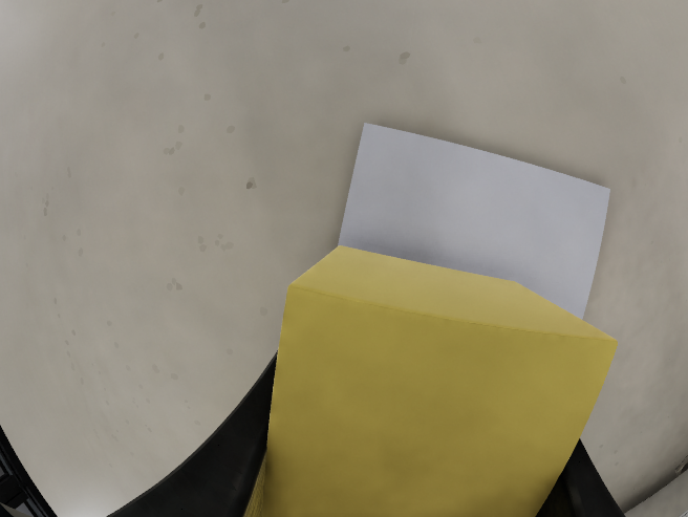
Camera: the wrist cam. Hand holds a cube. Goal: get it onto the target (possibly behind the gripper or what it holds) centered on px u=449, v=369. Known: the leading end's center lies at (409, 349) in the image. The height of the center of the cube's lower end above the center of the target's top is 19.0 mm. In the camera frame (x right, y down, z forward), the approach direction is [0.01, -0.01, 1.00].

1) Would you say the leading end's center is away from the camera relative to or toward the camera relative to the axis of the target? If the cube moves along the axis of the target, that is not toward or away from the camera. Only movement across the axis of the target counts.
toward
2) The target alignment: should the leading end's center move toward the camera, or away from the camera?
away
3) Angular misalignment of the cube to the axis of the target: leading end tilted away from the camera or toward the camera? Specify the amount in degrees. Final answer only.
1 degree toward
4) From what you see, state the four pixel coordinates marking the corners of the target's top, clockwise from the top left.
(363, 123), (611, 186), (498, 515), (293, 491)
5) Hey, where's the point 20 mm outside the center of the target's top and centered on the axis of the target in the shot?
(459, 392)
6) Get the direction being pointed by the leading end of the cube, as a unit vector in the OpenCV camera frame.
[0.00, -0.02, 1.00]
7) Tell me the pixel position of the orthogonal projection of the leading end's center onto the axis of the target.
(458, 391)
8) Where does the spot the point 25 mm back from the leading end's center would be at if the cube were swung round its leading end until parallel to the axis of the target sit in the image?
(415, 384)
